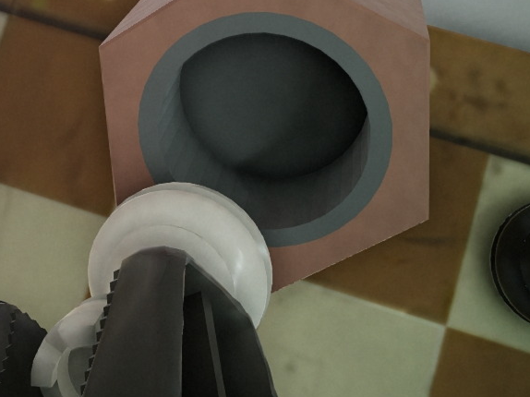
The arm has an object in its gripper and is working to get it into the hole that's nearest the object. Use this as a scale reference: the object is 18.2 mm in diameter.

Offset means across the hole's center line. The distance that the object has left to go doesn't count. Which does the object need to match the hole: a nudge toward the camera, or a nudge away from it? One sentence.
It needs a nudge toward the camera.
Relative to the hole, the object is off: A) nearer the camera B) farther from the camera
B
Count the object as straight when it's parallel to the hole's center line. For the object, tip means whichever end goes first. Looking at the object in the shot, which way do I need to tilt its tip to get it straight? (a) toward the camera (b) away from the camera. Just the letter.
a
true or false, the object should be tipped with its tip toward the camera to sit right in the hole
true
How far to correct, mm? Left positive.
-3.5 mm
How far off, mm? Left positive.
3.5 mm
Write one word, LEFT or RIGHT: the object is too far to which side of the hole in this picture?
LEFT
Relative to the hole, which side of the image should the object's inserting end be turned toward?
Left
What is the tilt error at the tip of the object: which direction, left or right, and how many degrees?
Right, 7°
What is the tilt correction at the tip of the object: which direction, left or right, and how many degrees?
Left, 7°
